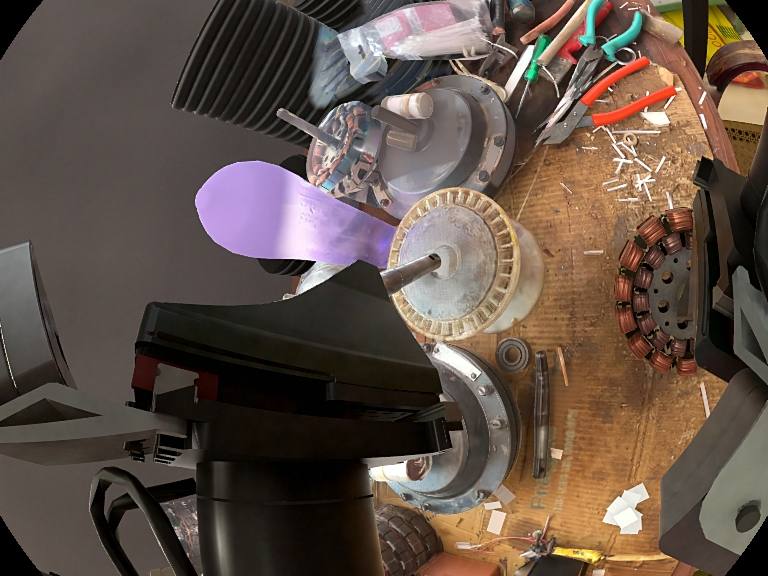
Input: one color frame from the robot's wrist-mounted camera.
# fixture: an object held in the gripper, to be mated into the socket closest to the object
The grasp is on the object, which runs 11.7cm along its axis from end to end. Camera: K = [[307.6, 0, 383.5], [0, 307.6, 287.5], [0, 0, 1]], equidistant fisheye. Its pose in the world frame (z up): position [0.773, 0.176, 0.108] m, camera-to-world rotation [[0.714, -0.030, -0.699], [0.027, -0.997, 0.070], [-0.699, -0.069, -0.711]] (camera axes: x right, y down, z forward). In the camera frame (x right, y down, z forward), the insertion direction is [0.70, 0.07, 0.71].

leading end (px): [433, 261]
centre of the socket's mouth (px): [443, 261]
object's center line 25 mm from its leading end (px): [421, 267]
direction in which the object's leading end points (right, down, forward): [0.51, -0.25, 0.82]
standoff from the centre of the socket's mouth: 3.6 mm
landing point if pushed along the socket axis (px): [436, 261]
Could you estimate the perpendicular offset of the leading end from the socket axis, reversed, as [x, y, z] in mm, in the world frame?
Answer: [7.0, -0.6, 0.0]
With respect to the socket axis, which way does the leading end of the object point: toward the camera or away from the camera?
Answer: away
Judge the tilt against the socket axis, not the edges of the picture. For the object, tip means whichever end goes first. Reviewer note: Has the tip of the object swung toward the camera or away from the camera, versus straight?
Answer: The tip has swung 17° away from the camera.
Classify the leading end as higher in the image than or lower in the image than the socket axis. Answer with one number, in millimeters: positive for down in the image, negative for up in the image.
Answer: 1.4
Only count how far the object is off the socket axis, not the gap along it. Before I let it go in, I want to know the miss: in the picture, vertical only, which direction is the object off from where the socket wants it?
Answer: Down
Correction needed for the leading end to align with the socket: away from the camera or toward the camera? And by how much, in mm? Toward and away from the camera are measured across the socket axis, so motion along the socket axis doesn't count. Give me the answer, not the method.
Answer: 6.9 mm toward
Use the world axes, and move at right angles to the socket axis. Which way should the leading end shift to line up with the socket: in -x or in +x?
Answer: +x
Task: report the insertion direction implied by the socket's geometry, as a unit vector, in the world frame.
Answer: [0.00, 0.00, -1.00]
